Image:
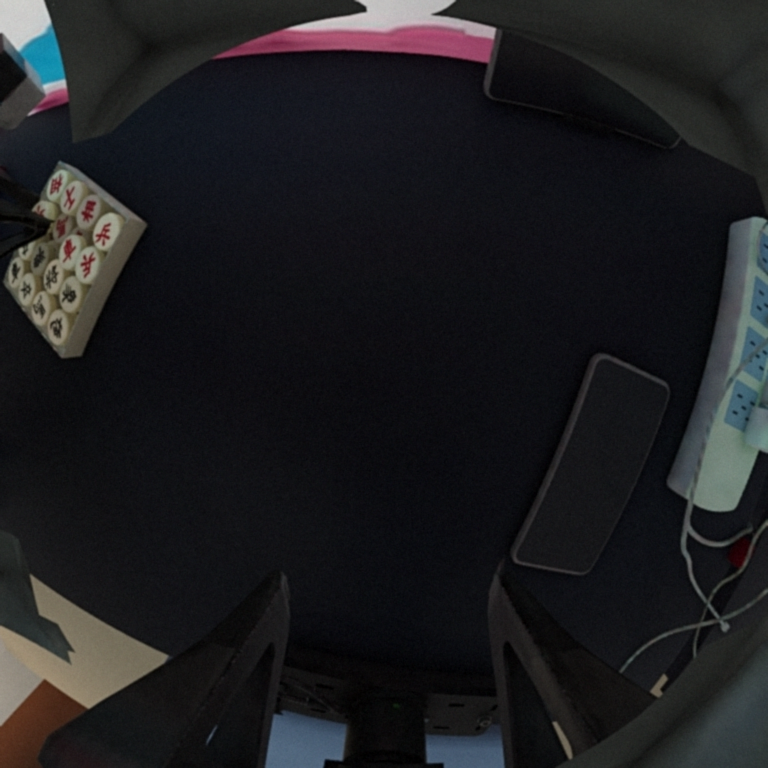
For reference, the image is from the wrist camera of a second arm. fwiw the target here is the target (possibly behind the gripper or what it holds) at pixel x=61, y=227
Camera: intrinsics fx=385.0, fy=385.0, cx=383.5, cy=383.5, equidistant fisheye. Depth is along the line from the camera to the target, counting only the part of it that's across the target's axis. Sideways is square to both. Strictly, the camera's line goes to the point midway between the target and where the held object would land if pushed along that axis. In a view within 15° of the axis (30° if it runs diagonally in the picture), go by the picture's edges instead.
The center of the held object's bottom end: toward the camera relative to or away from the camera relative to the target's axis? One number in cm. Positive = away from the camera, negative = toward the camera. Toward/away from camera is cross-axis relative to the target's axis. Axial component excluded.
-0.14

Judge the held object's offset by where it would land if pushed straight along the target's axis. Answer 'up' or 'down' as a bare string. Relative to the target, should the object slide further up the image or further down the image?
down

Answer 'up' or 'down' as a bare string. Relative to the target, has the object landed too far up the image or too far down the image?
up
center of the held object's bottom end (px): (45, 219)
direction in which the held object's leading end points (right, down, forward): [0.02, -0.14, 0.99]
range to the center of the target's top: 35.0 cm
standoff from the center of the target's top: 2.08 cm
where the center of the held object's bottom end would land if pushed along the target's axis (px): (63, 224)
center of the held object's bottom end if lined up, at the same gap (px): (43, 222)
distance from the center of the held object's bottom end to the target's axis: 0.27 cm
